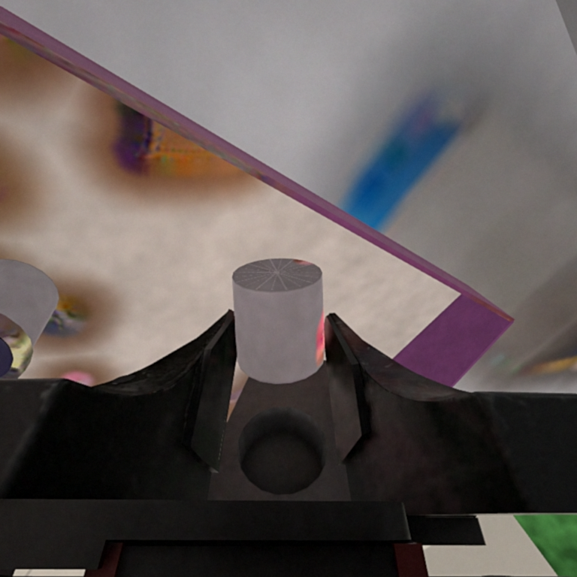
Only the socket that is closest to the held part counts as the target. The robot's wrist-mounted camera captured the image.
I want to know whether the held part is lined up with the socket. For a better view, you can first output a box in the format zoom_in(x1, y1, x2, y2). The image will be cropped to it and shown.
zoom_in(100, 200, 430, 530)
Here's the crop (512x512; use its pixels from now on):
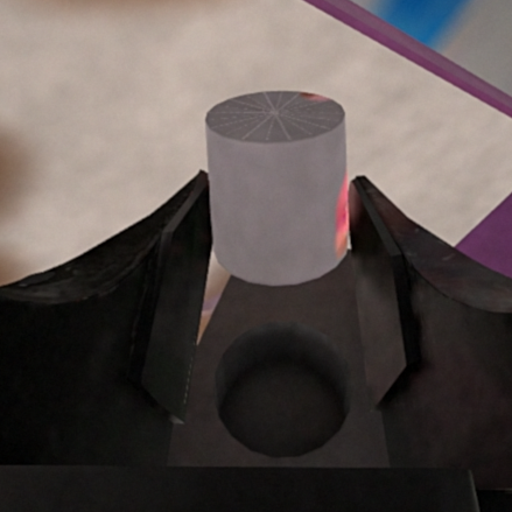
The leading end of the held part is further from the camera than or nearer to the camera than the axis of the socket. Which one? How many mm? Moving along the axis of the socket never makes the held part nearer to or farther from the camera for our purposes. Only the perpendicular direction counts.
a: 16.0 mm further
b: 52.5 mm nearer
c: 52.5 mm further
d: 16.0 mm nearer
a
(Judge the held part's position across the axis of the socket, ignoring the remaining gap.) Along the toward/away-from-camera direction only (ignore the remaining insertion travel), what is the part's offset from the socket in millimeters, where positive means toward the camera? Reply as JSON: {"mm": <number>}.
{"mm": -16.0}
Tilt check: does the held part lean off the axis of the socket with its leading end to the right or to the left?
Right
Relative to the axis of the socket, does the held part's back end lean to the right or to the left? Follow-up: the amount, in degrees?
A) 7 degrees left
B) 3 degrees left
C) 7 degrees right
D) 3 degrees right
B
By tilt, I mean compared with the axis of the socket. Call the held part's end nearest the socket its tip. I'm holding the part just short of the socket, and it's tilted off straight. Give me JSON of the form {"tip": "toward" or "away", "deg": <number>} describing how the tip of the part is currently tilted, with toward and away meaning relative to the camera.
{"tip": "toward", "deg": 8}
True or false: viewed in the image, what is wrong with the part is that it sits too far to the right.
False
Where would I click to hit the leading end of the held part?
(281, 238)
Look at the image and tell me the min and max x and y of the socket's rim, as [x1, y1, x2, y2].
[213, 320, 353, 458]
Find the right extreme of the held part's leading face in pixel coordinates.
(348, 237)
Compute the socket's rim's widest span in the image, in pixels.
140
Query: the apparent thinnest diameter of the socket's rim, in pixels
136
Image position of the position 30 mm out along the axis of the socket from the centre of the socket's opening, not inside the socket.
(285, 328)
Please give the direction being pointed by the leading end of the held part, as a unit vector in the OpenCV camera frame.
[0.03, 0.91, 0.41]
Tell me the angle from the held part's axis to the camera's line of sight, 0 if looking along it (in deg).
54
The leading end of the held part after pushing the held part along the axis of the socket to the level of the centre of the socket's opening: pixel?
(278, 340)
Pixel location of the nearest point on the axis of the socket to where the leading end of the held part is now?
(286, 277)
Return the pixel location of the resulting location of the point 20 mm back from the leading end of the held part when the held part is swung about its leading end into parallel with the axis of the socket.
(281, 190)
